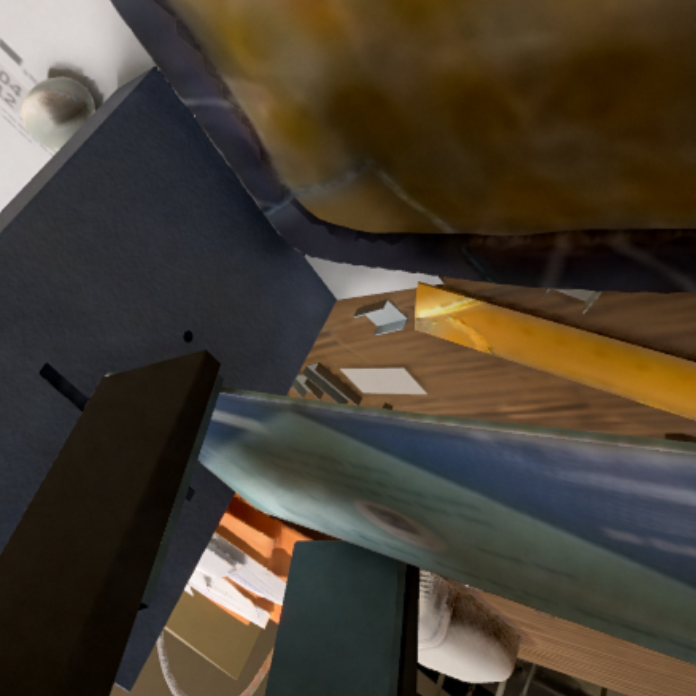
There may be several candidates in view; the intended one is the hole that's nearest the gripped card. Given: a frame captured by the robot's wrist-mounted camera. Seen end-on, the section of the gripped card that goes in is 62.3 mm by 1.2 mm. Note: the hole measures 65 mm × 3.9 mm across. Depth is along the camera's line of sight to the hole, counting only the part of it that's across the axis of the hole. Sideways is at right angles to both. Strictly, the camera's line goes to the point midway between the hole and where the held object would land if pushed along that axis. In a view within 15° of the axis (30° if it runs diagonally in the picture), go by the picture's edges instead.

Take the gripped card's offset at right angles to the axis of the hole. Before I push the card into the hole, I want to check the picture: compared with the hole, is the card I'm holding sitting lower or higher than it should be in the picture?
higher

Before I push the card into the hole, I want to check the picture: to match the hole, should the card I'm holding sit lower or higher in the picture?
lower

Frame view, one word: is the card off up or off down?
up

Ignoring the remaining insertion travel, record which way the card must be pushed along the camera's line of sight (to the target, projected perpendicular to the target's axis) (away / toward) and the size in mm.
Toward, 2 mm

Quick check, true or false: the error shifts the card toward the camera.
False
